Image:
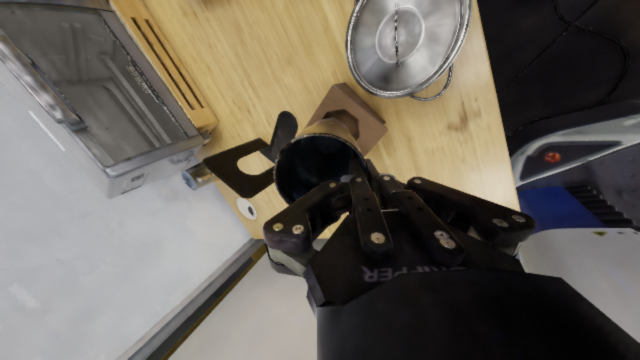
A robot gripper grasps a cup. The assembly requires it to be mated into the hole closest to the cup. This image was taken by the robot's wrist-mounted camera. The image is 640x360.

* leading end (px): [329, 136]
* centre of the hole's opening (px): [338, 131]
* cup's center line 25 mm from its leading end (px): [328, 141]
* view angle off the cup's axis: 16°
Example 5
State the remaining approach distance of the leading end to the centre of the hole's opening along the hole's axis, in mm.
Hard to tell from nearly end-on: roughly 0 to 25 mm. A look from the side would help.
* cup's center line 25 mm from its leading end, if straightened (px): [328, 141]
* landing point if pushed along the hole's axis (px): [329, 135]
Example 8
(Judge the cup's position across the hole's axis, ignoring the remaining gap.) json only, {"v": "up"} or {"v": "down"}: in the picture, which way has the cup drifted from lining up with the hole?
{"v": "down"}
